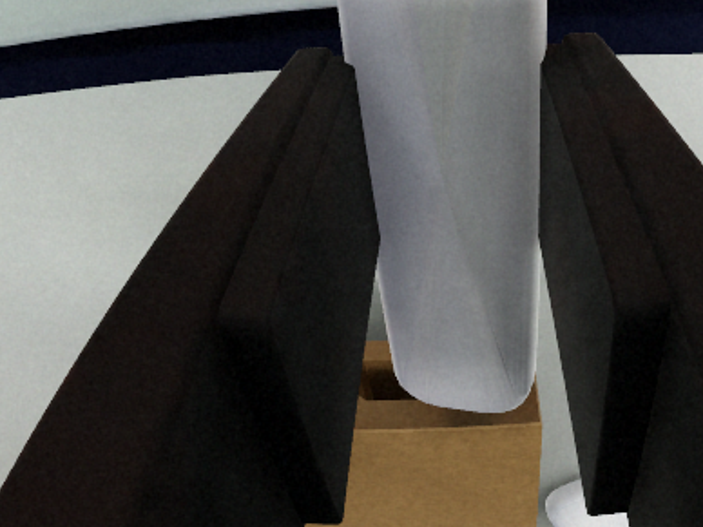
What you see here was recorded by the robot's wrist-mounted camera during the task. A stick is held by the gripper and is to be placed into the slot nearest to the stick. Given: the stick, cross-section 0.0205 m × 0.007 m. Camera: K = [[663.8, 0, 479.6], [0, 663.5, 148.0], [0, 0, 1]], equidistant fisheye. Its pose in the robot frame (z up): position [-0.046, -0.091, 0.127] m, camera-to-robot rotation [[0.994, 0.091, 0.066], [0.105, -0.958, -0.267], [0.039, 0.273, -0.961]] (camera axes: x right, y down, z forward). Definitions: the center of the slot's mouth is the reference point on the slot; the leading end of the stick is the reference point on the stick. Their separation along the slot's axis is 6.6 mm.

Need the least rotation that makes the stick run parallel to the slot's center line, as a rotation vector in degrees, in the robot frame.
[-1, 0, 0]
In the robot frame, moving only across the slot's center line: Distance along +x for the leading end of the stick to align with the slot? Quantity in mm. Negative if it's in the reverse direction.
-8
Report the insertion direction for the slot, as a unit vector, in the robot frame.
[0.15, -0.96, -0.25]
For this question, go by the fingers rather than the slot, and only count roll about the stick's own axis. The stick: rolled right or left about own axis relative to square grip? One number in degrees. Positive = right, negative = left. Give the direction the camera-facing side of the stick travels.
-13
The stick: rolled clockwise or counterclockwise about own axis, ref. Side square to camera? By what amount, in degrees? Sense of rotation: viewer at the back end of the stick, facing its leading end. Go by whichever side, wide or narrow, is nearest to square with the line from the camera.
15° clockwise
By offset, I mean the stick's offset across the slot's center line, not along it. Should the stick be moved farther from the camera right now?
Yes
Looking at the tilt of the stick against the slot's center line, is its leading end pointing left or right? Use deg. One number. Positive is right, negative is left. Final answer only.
0
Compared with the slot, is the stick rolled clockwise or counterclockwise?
Clockwise
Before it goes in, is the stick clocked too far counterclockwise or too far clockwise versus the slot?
clockwise
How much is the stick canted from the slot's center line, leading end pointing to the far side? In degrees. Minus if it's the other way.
+1
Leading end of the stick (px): [465, 398]
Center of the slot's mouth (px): [421, 378]
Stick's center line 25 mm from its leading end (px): [457, 280]
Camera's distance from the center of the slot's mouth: 11.5 cm
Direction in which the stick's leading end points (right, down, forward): [0.03, 0.85, 0.53]
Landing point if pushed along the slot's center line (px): [468, 422]
